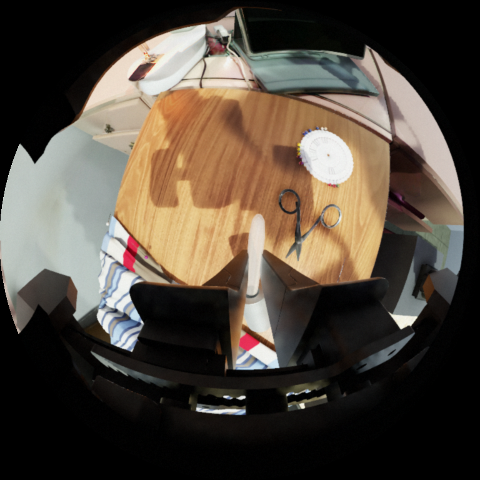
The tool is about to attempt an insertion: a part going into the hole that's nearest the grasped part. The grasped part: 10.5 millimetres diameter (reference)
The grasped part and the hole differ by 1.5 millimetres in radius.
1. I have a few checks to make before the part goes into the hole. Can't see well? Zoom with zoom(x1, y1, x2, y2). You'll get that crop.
zoom(190, 240, 290, 340)
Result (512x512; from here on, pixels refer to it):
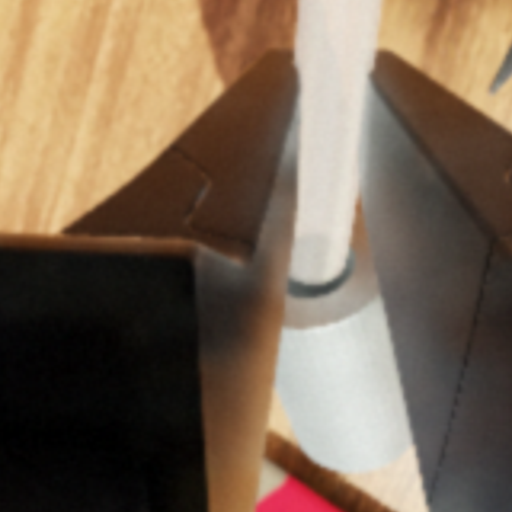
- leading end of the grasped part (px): (312,255)
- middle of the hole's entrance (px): (313,265)
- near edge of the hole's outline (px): (322,296)
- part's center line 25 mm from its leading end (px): (324,153)
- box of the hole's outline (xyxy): [271, 234, 355, 298]
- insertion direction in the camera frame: [0.24, 0.84, 0.48]
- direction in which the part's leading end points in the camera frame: [-0.01, 0.77, 0.64]
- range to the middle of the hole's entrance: 13.6 cm
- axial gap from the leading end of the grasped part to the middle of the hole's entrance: 2.2 mm
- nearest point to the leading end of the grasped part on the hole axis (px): (310,256)
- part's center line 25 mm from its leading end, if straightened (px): (276,135)
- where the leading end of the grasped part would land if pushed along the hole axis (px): (315,264)

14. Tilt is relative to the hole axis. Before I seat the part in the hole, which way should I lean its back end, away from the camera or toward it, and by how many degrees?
Away from the camera, by 12 degrees.

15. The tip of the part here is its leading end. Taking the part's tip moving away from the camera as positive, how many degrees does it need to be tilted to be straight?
-12°

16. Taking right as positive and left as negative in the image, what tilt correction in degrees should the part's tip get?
13°
